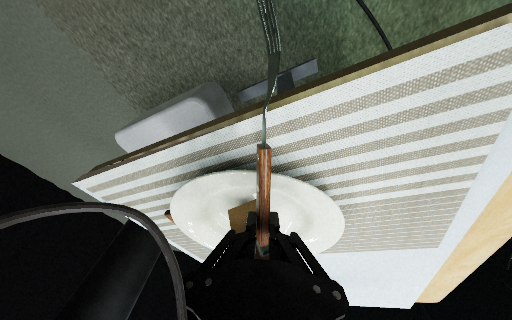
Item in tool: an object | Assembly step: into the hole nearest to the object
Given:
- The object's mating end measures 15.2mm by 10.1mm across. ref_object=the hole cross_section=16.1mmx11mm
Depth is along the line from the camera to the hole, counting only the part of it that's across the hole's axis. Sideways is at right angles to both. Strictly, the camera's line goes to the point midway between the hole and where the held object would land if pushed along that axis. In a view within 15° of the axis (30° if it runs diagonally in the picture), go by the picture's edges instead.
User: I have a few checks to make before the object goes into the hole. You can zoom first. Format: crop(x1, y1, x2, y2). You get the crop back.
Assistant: crop(200, 190, 300, 290)
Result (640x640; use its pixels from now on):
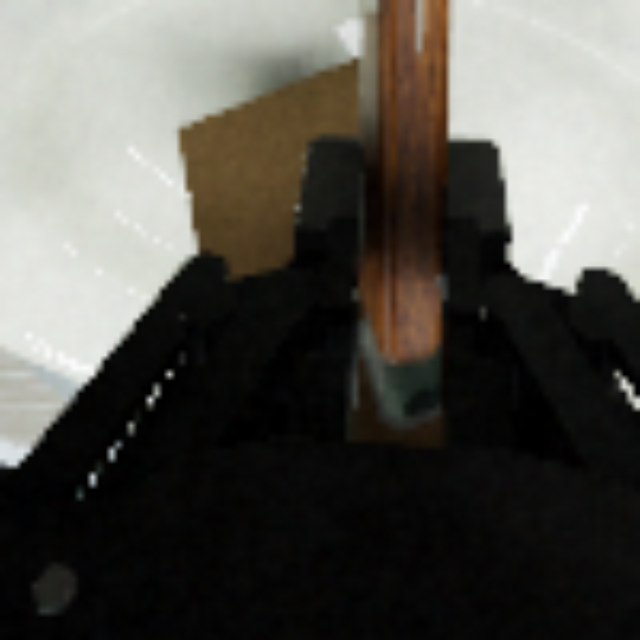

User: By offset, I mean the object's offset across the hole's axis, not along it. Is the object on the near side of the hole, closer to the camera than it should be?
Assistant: No

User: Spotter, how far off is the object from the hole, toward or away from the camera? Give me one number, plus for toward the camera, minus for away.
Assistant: -2.5 mm

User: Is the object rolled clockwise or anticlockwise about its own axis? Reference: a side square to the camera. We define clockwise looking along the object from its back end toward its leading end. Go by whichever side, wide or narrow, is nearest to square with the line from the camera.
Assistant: Anticlockwise

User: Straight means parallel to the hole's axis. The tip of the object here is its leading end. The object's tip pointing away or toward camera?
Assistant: toward

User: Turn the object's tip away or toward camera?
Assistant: away

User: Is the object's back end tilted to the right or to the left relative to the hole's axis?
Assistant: Right

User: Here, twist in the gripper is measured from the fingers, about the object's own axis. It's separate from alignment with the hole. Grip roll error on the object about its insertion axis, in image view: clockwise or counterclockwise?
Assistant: counterclockwise
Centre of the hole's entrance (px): [407, 359]
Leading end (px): [400, 330]
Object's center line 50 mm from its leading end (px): [404, 68]
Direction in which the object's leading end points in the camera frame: [0.00, 0.91, 0.41]
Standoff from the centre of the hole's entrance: 4.1 mm
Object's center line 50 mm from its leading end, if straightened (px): [314, 154]
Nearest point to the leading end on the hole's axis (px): [401, 348]
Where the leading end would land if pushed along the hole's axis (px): [405, 341]
